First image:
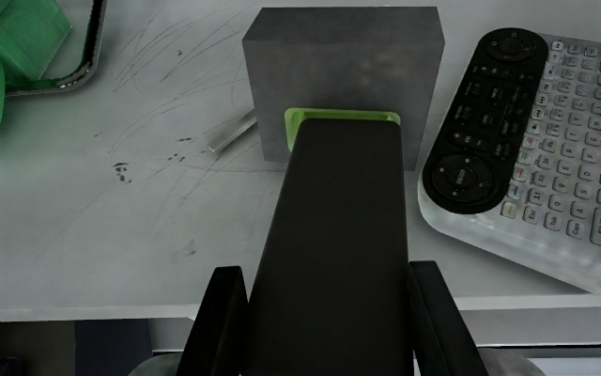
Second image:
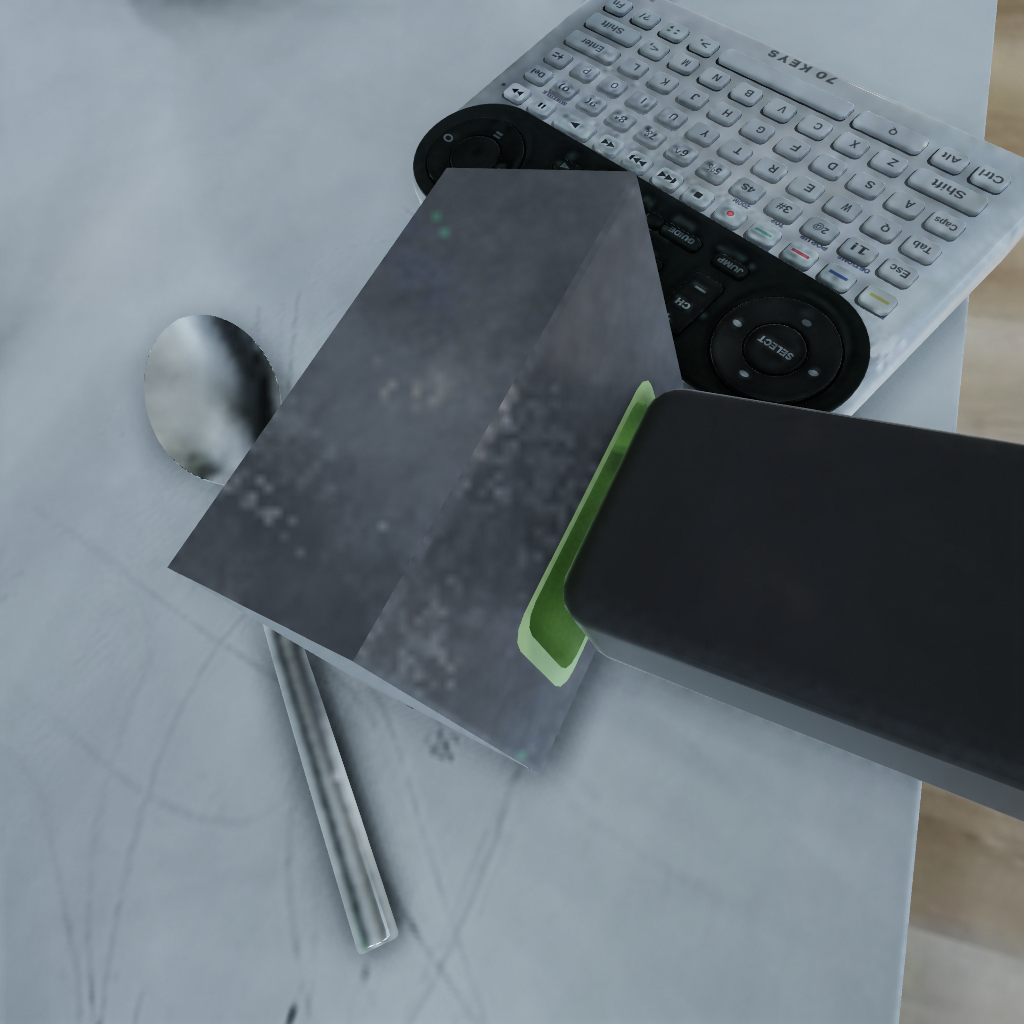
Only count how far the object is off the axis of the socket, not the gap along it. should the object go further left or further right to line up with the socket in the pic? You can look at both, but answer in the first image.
further left
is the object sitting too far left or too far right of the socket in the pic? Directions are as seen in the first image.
too far right
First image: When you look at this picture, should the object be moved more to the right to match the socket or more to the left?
left
